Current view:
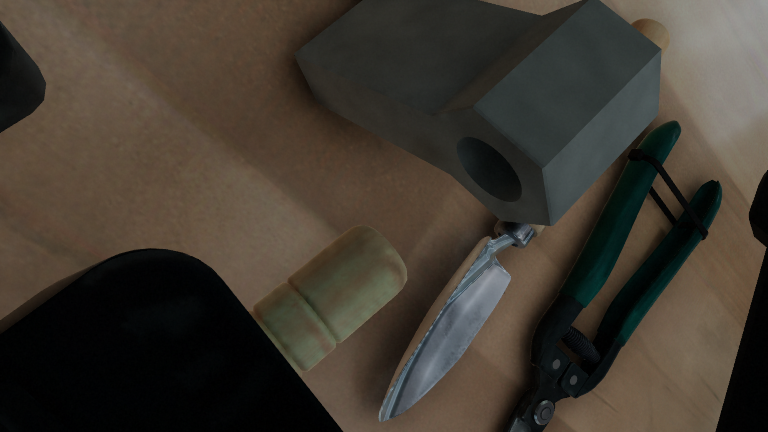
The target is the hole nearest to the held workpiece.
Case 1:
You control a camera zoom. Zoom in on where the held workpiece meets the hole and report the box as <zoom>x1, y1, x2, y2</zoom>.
<zoom>240, 80, 590, 430</zoom>
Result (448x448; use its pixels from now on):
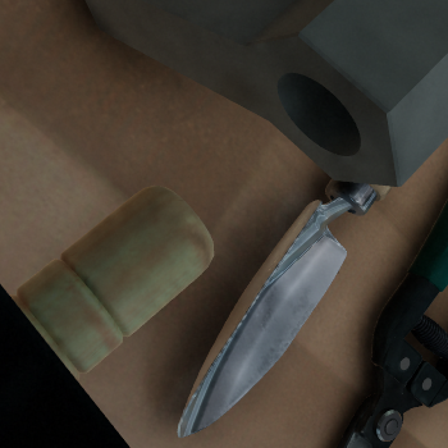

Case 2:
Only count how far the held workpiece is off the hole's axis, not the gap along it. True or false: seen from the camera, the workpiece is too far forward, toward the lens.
False

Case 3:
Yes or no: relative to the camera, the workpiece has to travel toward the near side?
Yes

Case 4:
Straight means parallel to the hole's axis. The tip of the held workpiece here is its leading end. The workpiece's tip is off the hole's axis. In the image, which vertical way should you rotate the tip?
Up
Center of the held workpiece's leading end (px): (189, 215)
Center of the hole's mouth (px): (317, 115)
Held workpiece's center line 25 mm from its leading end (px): (70, 315)
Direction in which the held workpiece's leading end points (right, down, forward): [0.75, -0.61, 0.27]
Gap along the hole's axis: 2.78 cm
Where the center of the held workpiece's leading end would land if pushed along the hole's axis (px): (300, 109)
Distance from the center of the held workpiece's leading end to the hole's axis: 0.42 cm
